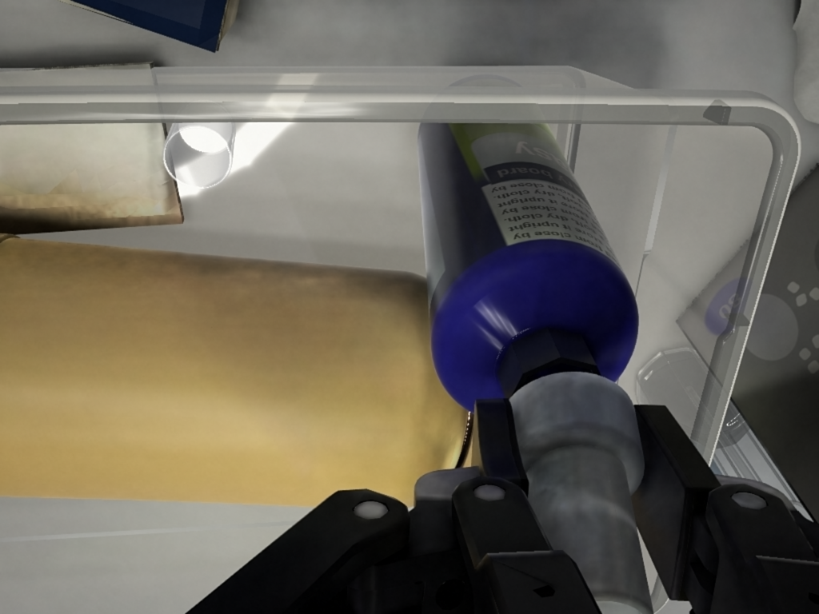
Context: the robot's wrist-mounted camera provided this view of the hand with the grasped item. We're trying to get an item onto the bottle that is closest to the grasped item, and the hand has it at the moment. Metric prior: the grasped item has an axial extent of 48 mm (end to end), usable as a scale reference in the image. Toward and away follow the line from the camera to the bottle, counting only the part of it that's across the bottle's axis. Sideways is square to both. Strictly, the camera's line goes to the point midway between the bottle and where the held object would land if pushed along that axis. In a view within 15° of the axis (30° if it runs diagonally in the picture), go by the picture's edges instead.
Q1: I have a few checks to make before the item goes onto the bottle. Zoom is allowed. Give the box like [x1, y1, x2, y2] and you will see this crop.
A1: [399, 194, 819, 614]
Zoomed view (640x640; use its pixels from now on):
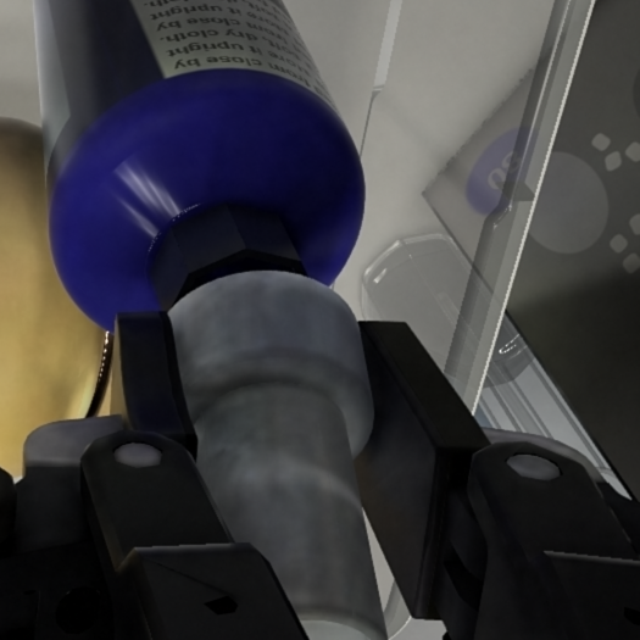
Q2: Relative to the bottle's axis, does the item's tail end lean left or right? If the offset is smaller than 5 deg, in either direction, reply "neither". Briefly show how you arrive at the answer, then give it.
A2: Leading end at (255, 346)
30 mm back along its center line: (290, 526)
If it were straight, that would be at (325, 513)
The difference has a component of 37.9 px left
At about 8.62 px/mm, that's 37.9 / 8.62 = 4.4 mm
Its tail end leans asin(4.4 / 30) = 8° that way, so its leading end points right
Answer: left
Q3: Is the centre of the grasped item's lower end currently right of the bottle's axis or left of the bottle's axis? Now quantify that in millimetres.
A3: 0.3 mm left
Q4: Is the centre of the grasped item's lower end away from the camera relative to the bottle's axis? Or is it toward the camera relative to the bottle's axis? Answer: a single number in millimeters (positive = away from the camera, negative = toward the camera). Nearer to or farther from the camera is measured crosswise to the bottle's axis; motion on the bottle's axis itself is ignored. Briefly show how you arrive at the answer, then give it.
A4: Leading end at (255, 346), bottle at (242, 312)
Gap along the axis ≈ 9.9 mm
Pushed straight on, it lands at (236, 301)
Its miss has a component of 12.5 px toward the camera
Scale that way ≈ 5.25 px/mm
Offset = 12.5 / 5.25 = 2.4 mm
Answer: -2.4
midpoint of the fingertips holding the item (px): (251, 379)
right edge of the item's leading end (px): (356, 318)
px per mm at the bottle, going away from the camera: 5.2
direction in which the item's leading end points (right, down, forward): [0.02, -0.59, 0.81]
